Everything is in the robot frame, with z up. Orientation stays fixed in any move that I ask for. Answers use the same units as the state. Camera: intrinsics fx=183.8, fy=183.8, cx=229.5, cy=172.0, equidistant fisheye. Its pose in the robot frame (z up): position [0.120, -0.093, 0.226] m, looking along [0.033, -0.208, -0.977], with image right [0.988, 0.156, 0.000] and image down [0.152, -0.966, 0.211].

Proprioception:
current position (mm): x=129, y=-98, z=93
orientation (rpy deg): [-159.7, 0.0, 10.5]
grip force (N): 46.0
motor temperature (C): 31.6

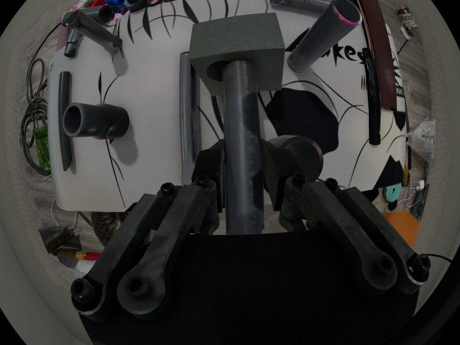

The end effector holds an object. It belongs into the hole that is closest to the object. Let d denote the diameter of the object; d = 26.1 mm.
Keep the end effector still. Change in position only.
x=0, y=0, z=0
